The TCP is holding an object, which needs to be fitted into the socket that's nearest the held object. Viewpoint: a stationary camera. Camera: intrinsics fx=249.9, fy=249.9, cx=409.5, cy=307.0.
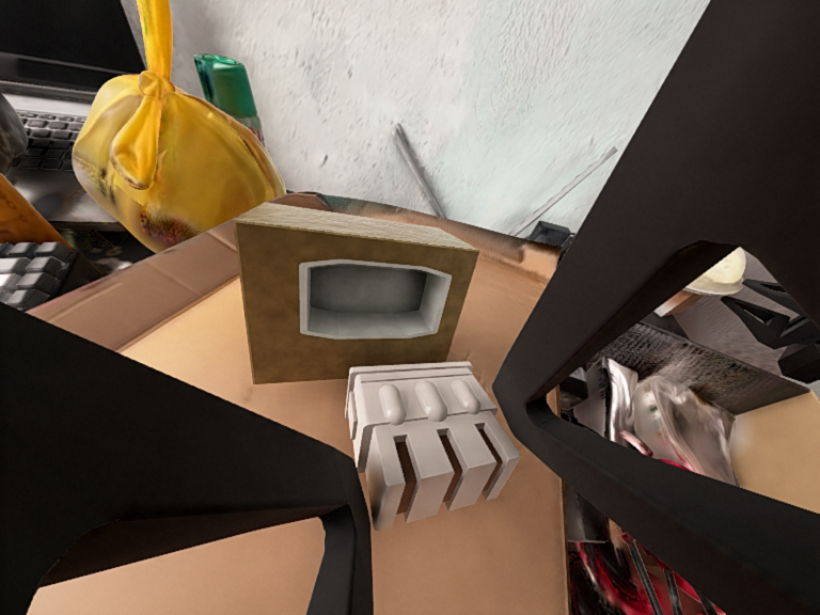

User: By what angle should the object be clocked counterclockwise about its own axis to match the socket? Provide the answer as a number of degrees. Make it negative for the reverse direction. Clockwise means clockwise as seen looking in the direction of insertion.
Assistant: 1

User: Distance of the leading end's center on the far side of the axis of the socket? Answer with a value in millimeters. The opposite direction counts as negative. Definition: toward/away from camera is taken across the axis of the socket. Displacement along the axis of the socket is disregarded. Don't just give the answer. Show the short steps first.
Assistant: Leading end at [409, 386], socket at [378, 303]
Gap along the axis ≈ 11.6 mm
Pushed straight in, it lands at [401, 365]
Its miss has a component of 64.9 px to the far side
Scale that way ≈ 2.21 px/mm
Offset = 64.9 / 2.21 = 29.4 mm
So: 29.4

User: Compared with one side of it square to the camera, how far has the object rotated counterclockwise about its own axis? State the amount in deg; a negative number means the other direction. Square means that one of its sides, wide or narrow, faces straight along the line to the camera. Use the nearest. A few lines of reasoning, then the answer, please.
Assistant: Across its leading end, its midline runs from [347, 392] to [462, 382]
Square to the camera, that would run from [351, 412] to [464, 363]
So it's rolled about 26° clockwise
So: -26

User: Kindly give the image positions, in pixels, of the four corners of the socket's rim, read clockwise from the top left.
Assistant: [307, 260], [447, 272], [431, 335], [307, 336]

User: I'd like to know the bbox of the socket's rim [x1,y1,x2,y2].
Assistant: [307, 260, 447, 336]

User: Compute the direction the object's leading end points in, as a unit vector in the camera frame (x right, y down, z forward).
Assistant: [-0.29, -0.47, 0.83]

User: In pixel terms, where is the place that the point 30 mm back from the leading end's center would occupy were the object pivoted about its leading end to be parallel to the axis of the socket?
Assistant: [442, 474]
